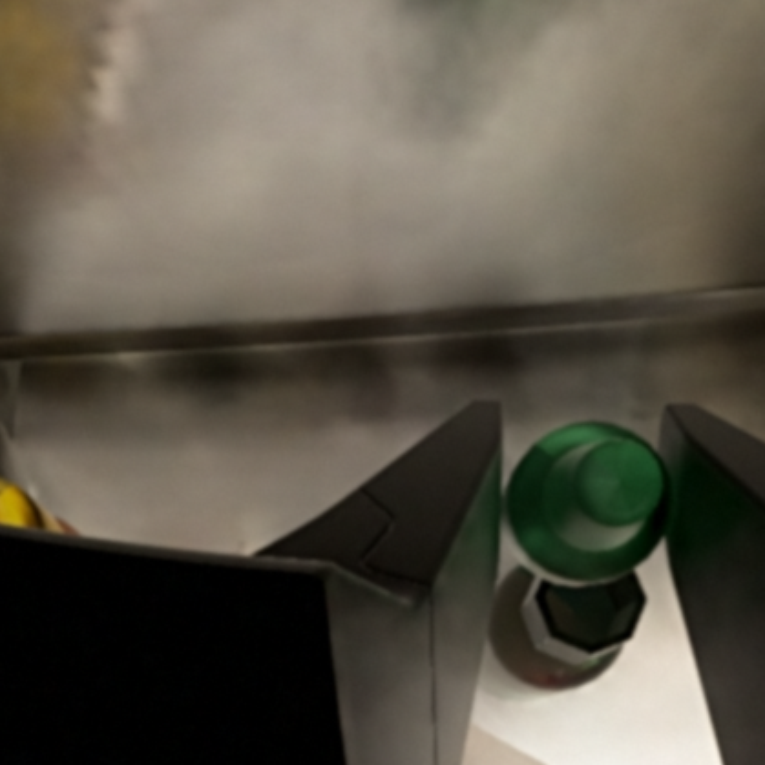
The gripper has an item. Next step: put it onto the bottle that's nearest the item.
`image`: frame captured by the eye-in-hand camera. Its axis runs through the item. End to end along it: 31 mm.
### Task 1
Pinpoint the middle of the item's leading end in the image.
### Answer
(577, 510)
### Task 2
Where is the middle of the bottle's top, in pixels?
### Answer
(591, 597)
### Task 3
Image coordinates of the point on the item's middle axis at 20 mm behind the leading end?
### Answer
(593, 491)
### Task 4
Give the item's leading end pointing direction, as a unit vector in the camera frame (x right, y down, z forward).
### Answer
[0.01, 0.38, 0.92]
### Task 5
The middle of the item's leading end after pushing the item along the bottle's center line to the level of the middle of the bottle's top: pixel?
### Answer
(565, 526)
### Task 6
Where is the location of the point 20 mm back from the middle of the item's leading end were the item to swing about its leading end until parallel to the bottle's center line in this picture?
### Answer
(616, 457)
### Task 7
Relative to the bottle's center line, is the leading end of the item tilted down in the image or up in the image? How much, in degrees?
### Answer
11.1° up
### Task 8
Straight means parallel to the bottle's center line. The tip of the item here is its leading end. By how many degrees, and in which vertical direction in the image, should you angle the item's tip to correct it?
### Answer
11.1° down
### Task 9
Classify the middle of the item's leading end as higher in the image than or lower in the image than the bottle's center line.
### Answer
Higher
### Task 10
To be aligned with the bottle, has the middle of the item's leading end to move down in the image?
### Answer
Yes
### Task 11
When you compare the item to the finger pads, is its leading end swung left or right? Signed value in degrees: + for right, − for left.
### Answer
0.2
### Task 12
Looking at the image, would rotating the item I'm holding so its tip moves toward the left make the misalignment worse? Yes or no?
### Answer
No
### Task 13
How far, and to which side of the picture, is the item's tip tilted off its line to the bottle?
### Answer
7.9° to the right
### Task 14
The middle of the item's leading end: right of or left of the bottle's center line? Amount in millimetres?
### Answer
3 mm left
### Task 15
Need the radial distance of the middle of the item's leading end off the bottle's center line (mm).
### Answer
11
